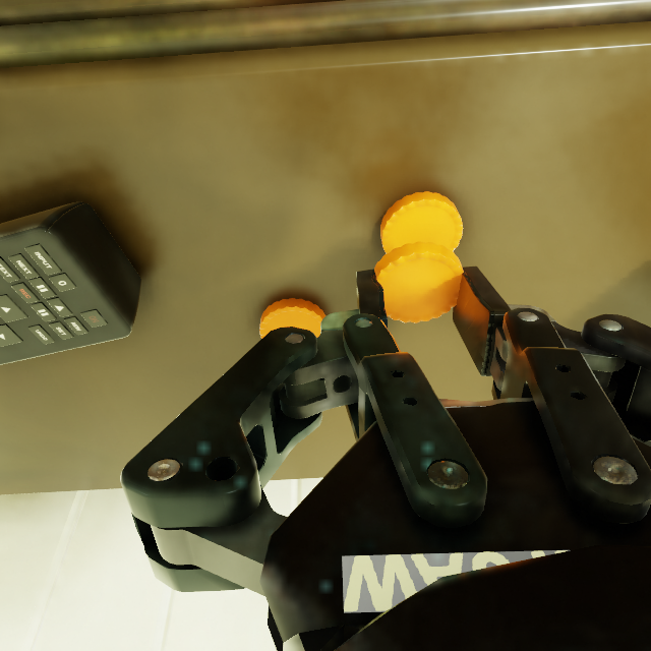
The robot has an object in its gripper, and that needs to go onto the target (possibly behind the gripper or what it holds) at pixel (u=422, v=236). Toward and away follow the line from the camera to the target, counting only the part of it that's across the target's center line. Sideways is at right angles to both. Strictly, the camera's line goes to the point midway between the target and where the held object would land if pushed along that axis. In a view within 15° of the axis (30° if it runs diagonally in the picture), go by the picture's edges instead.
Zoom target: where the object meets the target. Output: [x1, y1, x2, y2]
[250, 150, 460, 360]
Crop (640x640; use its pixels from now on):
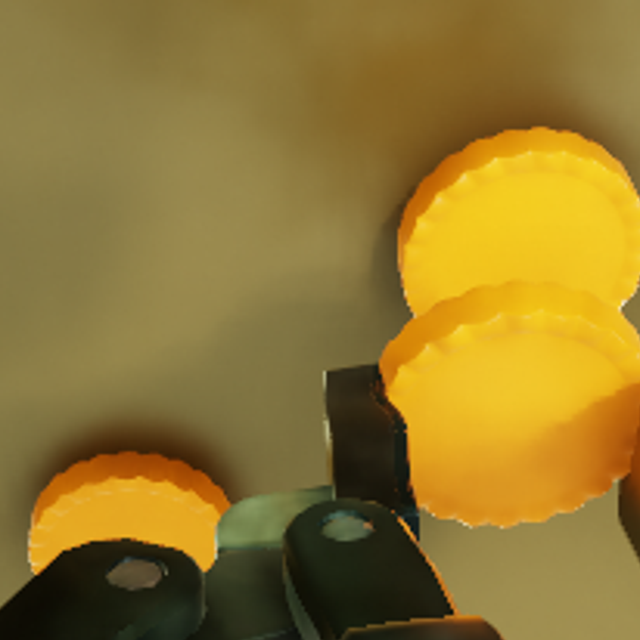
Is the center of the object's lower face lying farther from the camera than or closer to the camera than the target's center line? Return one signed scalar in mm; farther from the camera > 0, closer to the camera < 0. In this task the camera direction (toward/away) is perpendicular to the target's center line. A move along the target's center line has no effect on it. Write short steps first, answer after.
Leading end at x=505, y=391, target at x=525, y=264
Gap along the axis ≈ 27.2 mm
Pushed straight on, it lands at x=471, y=262
Its miss has a component of 18.6 px closer to the camera
Scale that way ≈ 6.35 px/mm
Offset = 18.6 / 6.35 = 2.9 mm
Answer: -2.9
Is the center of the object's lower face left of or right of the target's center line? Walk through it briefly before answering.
Leading end at x=505, y=391, target at x=525, y=264
Gap along the axis ≈ 27.2 mm
Pushed straight on, it lands at x=471, y=262
Its miss has a component of 51.5 px left
Scale that way ≈ 7.91 px/mm
Offset = 51.5 / 7.91 = 6.5 mm
Answer: left
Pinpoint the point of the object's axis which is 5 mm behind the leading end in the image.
x=512, y=419
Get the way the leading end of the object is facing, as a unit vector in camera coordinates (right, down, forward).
[0.00, -0.71, 0.70]
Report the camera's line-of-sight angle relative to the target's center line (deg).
35°
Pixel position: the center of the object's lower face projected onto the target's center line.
x=566, y=393
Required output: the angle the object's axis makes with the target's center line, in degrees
2°
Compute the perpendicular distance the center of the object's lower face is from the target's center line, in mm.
7.1 mm
